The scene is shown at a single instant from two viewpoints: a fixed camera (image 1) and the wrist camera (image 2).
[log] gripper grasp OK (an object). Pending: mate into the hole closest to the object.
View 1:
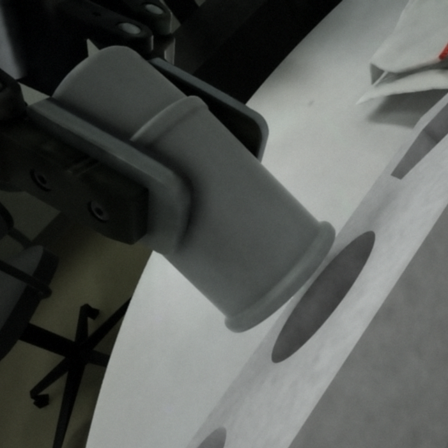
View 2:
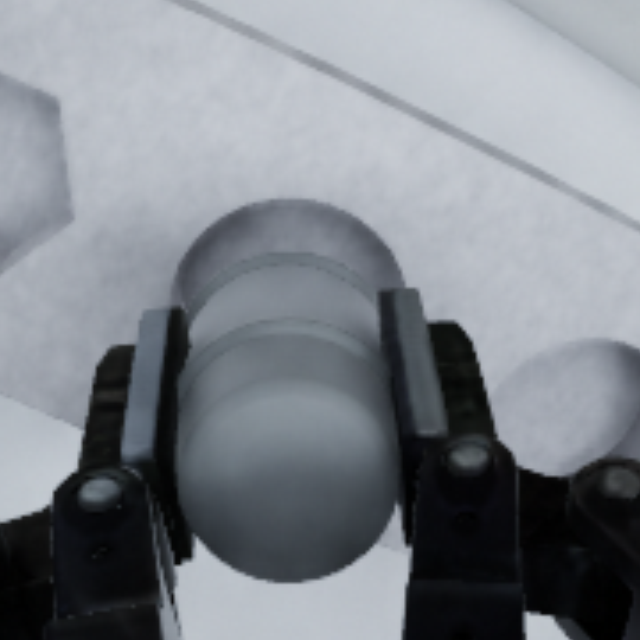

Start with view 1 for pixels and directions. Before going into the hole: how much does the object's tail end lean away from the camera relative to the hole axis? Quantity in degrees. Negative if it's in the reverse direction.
-8
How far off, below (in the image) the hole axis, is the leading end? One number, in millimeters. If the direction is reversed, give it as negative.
3.2
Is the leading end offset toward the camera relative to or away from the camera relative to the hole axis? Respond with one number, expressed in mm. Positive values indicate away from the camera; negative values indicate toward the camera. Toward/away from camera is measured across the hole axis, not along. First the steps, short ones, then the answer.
View 1: leading end at x=283, y=280, hole at x=320, y=295
View 2: leading end at x=288, y=363, hole at x=288, y=315
Let g be the gap along the axis, d the offset away from view 1's camera, and s the offset downward in view 1
s ≈ 3.2 mm
In view 1 it looks 12.0 mm out along the axis: 0.98 g + 0.2 d = 12.0
In view 2 it looks -0.7 mm across the axis (right is positive): -0.65 d + 0.76 s = -0.7
Solving: g = 11.3 mm, d = 4.8 mm
Answer: 4.8
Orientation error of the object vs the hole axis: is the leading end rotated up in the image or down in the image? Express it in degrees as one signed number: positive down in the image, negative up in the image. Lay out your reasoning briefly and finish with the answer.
Leading end at x=283, y=280
50 mm back along its center line: x=153, y=150
If it were straight, that would be at x=143, y=173
The difference has a component of 24.0 px up in the image
At about 3.64 px/mm, that's 24.0 / 3.64 = 6.6 mm
Its tail end leans asin(6.6 / 50) = 8° that way, so its leading end points down in the image
Answer: 8
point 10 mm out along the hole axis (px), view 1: x=294, y=275
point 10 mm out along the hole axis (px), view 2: x=289, y=333
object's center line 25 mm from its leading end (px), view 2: x=289, y=394
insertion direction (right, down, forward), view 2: [-0.10, -0.33, 0.94]
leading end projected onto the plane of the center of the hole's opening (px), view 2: x=286, y=341
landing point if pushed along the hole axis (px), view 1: x=311, y=301
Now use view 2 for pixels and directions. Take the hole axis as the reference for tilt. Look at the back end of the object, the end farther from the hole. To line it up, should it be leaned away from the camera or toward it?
Away
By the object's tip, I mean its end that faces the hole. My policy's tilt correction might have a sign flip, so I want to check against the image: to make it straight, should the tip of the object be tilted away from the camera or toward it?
The tip should be tilted toward the camera.
